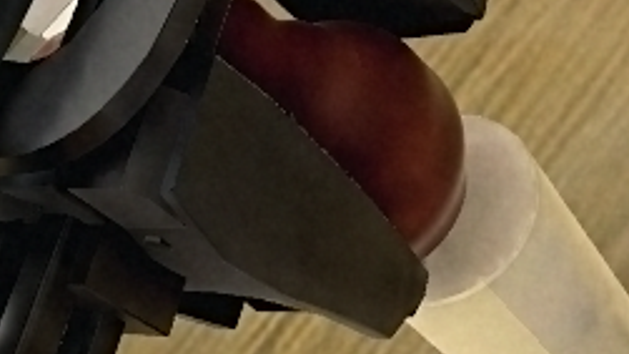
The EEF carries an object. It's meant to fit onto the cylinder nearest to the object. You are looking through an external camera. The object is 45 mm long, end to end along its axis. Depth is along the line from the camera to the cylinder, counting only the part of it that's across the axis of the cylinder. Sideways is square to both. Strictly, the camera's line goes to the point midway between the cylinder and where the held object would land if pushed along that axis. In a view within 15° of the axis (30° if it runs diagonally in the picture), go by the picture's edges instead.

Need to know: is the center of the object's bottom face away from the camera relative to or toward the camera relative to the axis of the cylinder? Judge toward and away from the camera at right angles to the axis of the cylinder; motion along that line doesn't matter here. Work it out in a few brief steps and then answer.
Bottom at (383, 195), cylinder at (434, 202)
Gap along the axis ≈ 2.7 mm
Pushed straight on, it lands at (391, 204)
Its miss has a component of 28.0 px away from the camera
Scale that way ≈ 5.73 px/mm
Offset = 28.0 / 5.73 = 4.9 mm
Final answer: away
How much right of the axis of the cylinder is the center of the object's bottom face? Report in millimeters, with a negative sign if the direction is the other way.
-4.5
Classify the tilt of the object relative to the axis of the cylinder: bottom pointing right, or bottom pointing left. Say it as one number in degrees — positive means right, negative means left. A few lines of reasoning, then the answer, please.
Bottom at (383, 195)
30 mm back along its center line: (270, 80)
If it were straight, that would be at (273, 80)
The difference has a component of 2.1 px left
At about 8.46 px/mm, that's 2.1 / 8.46 = 0.2 mm
Its upper end leans asin(0.2 / 30) = 0° that way
Final answer: 0
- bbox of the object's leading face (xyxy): [302, 114, 470, 282]
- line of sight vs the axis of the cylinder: 37 degrees
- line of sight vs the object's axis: 39 degrees
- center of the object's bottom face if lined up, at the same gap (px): (426, 193)
